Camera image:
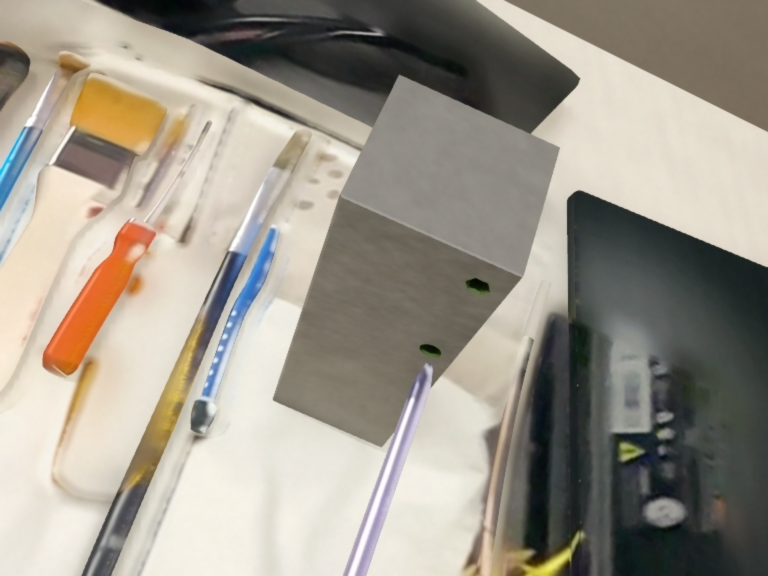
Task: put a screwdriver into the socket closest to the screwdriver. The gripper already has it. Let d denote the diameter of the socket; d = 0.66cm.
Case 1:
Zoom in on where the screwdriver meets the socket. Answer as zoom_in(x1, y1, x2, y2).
zoom_in(340, 310, 490, 460)
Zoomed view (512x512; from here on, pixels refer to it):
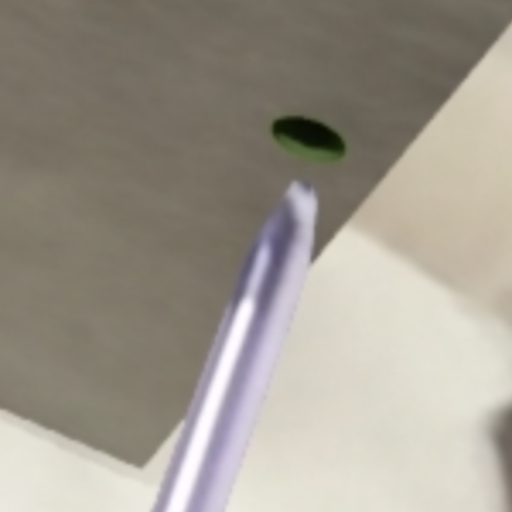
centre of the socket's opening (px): (308, 139)
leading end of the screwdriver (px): (304, 187)
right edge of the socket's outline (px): (346, 152)
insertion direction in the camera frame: [0.32, -0.78, 0.53]
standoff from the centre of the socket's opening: 4.1 mm
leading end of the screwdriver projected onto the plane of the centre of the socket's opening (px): (318, 147)
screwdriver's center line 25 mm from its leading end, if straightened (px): (213, 453)
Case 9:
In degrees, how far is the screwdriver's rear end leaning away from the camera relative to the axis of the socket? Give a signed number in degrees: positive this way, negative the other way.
0
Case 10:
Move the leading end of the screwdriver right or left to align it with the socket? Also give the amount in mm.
left, 1.0 mm
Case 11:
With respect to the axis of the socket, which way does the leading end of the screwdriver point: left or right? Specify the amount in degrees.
right, 1°
